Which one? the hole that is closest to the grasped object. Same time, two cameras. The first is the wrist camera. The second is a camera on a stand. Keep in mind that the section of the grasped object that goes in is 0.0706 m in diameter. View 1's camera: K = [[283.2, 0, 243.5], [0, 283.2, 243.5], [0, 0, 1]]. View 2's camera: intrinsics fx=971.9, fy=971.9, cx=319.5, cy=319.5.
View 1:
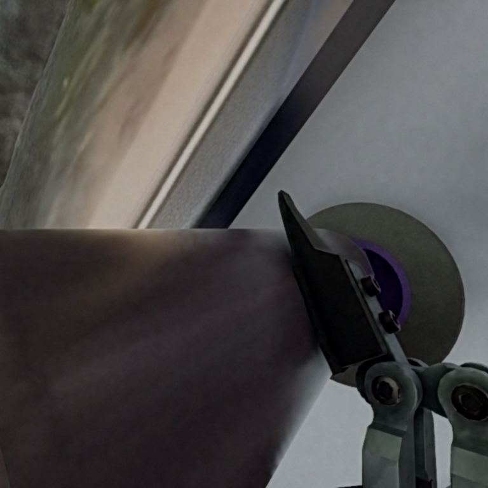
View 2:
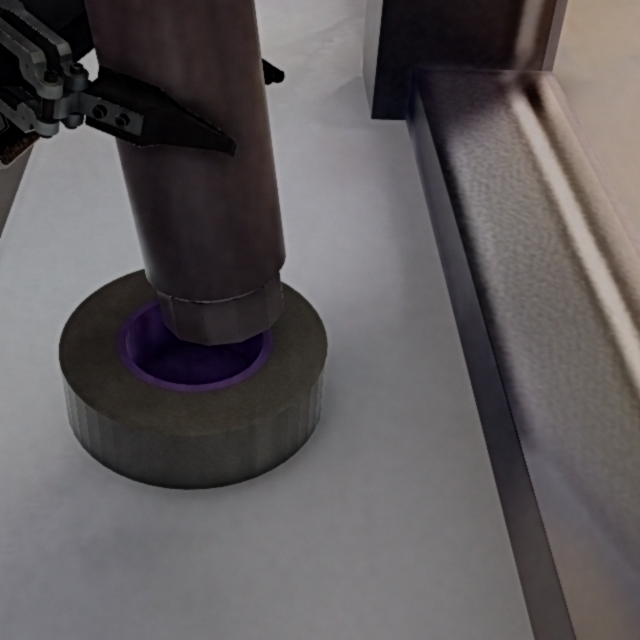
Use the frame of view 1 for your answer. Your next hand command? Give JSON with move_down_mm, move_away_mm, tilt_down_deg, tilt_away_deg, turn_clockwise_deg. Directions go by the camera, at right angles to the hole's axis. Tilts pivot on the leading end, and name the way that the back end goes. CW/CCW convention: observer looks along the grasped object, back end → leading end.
{"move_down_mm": 13.5, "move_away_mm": -8.1, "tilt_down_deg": -8, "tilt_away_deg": 2, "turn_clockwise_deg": 0}
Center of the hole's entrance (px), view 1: [349, 292]
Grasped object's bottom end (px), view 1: [327, 276]
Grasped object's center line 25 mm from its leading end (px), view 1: [317, 281]
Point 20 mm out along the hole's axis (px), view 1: [342, 293]
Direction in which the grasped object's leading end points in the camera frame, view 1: [0.52, -0.05, 0.85]
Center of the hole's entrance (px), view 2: [195, 338]
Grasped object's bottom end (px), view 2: [224, 308]
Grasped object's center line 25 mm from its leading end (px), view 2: [217, 268]
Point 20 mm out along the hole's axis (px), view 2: [194, 309]
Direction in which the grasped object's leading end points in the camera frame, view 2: [0.08, 0.81, 0.59]
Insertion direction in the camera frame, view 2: [-0.06, 0.77, 0.63]
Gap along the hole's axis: 23 mm
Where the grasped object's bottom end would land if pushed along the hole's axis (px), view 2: [224, 341]
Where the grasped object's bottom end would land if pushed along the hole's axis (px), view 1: [336, 276]
